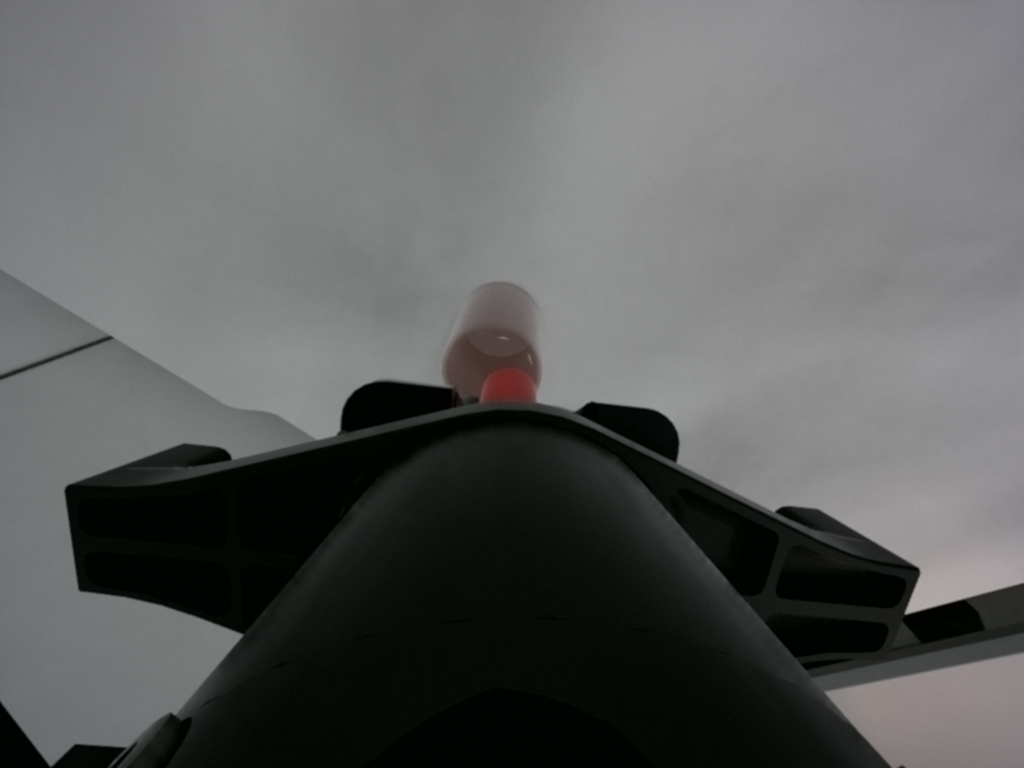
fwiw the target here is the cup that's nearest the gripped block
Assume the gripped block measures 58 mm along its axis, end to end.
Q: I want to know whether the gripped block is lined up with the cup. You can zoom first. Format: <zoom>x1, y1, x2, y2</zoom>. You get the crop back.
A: <zoom>430, 280, 650, 500</zoom>
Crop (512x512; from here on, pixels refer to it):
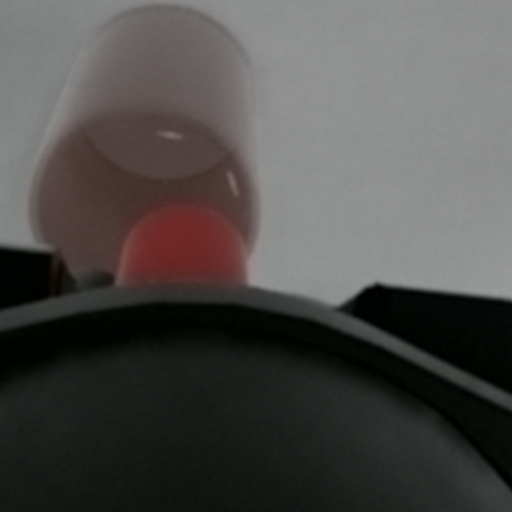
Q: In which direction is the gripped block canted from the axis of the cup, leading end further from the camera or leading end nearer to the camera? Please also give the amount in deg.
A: 1° further
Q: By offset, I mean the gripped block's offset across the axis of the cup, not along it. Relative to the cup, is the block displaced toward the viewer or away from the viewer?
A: Toward the viewer
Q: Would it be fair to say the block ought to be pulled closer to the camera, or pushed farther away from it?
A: pushed
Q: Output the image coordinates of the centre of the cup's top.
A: (142, 228)
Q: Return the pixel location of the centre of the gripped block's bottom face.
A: (185, 259)
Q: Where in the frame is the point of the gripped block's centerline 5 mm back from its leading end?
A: (184, 270)
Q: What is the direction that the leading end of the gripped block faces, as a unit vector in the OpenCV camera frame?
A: [0.03, -0.50, 0.87]
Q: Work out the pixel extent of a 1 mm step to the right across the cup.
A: 4.0
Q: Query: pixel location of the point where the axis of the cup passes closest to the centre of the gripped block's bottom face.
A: (135, 267)
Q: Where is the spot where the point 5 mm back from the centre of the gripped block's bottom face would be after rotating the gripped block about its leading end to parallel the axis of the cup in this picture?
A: (184, 271)
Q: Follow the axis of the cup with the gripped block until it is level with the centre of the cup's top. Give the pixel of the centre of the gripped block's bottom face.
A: (187, 220)
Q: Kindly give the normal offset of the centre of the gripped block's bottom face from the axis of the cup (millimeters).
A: 11.5
